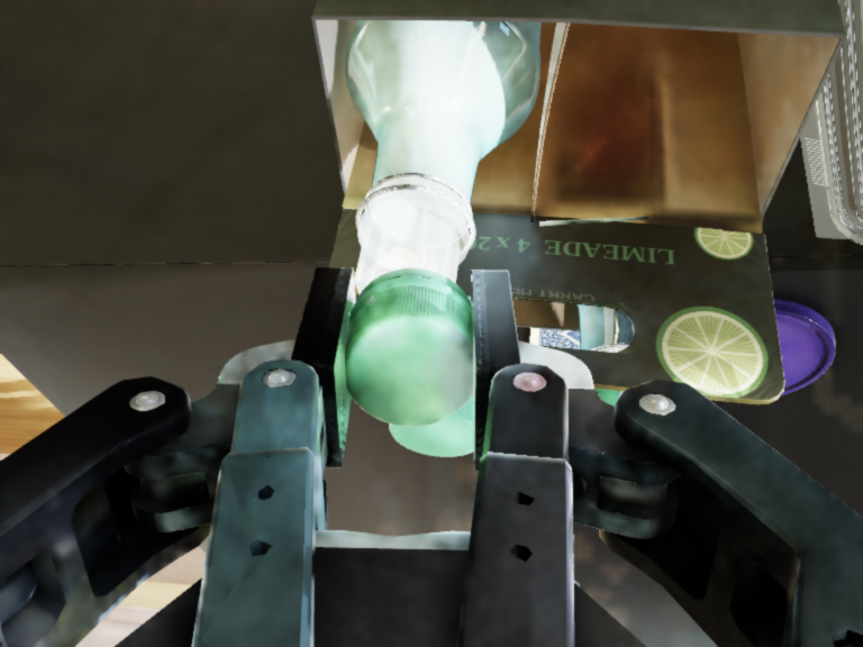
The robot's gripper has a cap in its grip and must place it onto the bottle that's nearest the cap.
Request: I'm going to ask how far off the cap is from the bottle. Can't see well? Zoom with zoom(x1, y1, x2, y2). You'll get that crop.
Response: zoom(270, 210, 540, 480)
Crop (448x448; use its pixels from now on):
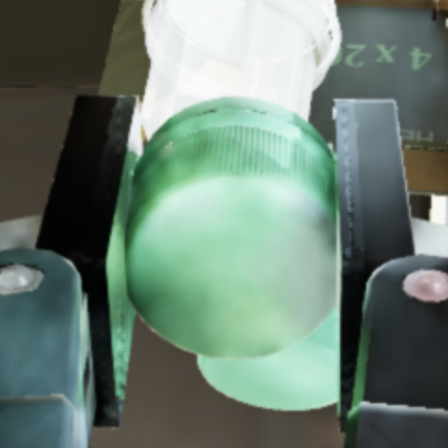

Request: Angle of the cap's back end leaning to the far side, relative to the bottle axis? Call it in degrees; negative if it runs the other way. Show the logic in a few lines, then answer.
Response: If it were straight, the cap would be seen about 56° from end-on
It's seen about 31° from end-on
Its back end leans 56 - 31 = 25° to the near side, so its leading end points to the far side
=> -25

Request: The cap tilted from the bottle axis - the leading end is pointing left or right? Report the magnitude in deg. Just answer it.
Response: 3 degrees left

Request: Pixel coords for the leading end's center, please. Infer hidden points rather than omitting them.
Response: (237, 186)

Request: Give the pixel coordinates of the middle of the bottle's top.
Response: (222, 138)

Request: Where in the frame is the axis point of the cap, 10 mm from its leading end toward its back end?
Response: (234, 231)

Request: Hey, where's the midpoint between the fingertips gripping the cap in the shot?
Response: (238, 163)

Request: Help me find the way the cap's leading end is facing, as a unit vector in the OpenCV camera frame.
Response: [0.02, -0.52, 0.86]

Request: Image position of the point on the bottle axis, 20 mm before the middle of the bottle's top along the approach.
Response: (198, 275)

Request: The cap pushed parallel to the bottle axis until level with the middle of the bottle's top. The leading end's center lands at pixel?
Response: (244, 142)

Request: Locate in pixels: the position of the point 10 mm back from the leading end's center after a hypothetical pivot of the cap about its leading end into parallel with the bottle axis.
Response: (226, 255)
